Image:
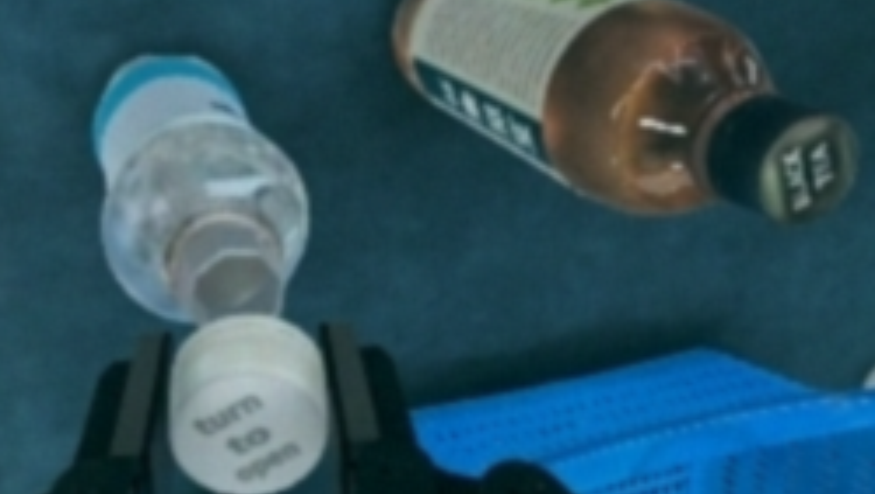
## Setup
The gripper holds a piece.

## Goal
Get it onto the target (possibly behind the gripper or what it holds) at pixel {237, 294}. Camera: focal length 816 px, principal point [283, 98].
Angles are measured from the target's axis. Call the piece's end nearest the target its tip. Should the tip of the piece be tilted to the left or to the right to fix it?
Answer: The tip should be tilted to the left.
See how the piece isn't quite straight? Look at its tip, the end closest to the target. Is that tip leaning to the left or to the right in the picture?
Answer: Right
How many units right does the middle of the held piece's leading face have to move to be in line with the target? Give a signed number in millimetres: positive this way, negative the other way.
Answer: +4
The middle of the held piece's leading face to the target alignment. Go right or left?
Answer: right
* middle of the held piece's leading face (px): [248, 377]
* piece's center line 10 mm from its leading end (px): [248, 413]
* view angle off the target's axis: 30°
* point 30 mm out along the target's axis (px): [264, 363]
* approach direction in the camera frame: [-0.24, -0.25, 0.94]
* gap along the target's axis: 34 mm
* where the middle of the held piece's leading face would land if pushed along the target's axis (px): [219, 296]
